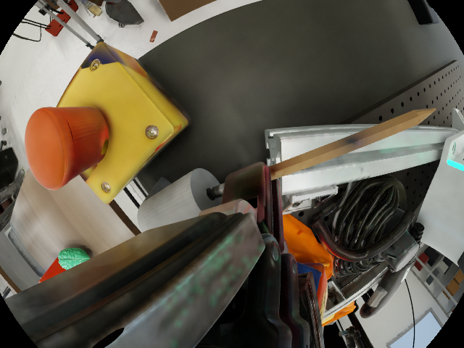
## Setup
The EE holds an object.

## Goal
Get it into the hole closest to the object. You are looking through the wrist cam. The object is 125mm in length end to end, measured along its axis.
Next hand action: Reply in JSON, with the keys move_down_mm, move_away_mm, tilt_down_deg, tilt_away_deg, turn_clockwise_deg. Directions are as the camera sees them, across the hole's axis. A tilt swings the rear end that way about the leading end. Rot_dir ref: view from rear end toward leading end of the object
{"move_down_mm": -0.3, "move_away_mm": -1.9, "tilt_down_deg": -6, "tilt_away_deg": 7, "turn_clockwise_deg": 0}
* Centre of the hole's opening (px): (210, 194)
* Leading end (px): (214, 192)
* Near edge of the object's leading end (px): (211, 194)
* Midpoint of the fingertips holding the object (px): (253, 177)
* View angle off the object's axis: 54°
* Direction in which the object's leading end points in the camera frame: [-0.81, 0.32, 0.48]
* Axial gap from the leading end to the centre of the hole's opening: 1 mm
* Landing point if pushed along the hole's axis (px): (212, 194)
